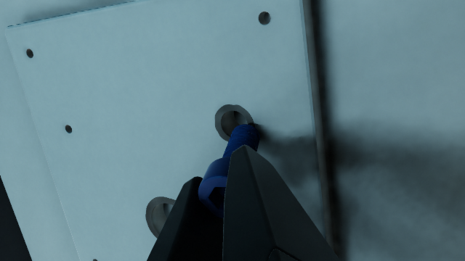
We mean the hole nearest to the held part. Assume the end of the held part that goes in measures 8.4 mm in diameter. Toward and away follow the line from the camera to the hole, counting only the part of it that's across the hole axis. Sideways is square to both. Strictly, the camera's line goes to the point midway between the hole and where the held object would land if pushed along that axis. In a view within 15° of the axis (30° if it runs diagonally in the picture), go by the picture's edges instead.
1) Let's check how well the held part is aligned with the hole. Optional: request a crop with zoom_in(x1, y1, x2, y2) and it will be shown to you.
zoom_in(210, 80, 320, 190)
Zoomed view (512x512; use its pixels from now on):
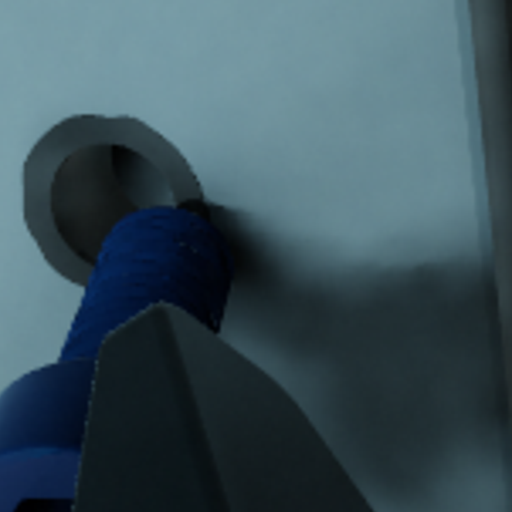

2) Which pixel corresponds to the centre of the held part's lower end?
[168, 260]

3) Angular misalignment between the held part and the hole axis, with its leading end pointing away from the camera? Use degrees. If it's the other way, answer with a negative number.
2

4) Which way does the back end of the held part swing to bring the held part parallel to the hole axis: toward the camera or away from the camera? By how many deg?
away, 2°

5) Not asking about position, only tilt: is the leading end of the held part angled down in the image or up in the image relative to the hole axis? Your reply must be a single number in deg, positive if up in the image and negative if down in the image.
14

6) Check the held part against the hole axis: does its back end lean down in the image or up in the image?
down

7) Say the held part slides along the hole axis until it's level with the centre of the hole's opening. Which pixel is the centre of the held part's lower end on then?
[180, 249]

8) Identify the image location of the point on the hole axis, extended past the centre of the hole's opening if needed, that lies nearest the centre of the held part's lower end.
[100, 219]

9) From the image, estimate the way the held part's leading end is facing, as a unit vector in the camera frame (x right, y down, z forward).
[0.21, -0.48, 0.85]

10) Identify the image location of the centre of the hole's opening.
[112, 208]

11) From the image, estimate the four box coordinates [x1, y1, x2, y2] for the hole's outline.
[50, 142, 177, 273]

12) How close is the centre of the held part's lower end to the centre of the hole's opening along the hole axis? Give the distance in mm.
2.0 mm

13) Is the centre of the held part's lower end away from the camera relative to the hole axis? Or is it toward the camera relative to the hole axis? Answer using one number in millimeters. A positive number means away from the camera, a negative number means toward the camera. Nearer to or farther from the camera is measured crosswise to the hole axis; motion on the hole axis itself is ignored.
-1.8

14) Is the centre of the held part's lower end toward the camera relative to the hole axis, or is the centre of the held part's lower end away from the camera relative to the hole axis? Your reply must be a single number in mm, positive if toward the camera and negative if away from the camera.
1.8
